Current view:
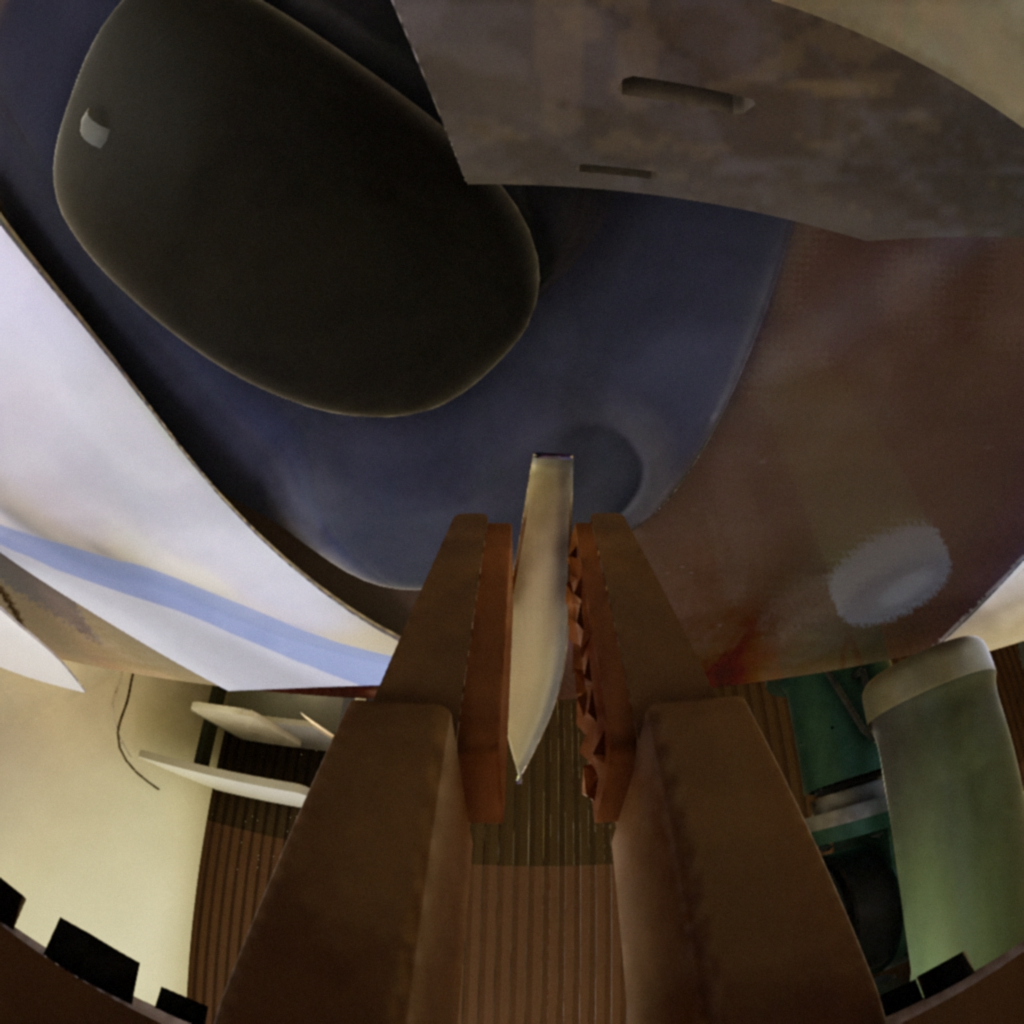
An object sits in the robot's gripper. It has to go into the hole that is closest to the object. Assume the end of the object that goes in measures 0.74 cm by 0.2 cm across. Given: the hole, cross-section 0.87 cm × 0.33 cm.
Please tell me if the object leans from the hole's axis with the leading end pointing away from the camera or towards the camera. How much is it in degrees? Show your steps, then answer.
If it were straight, the object would be seen about 107° from end-on
It's seen about 114° from end-on
Its rear end leans 114 - 107 = 7° away from the camera, so its leading end points towards the camera
So: 7° towards

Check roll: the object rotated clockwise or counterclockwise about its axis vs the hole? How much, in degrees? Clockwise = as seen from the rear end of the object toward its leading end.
1° counterclockwise

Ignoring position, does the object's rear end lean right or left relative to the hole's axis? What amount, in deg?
3° left

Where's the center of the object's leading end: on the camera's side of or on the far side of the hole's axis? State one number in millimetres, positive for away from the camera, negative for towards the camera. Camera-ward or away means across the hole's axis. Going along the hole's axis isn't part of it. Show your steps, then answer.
Leading end at x=553, y=455, hole at x=618, y=171
Gap along the axis ≈ 31.7 mm
Pushed straight in, it lands at x=563, y=169
Its miss has a component of 1.1 px away from the camera
Scale that way ≈ 2.36 px/mm
Offset = 1.1 / 2.36 = 0.5 mm
So: +0.5

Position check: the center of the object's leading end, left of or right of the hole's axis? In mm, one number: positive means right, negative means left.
-5.8
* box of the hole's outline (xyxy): [574, 163, 663, 179]
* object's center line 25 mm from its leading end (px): x=537, y=620
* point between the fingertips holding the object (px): x=538, y=561
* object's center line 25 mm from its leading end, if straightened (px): x=542, y=636
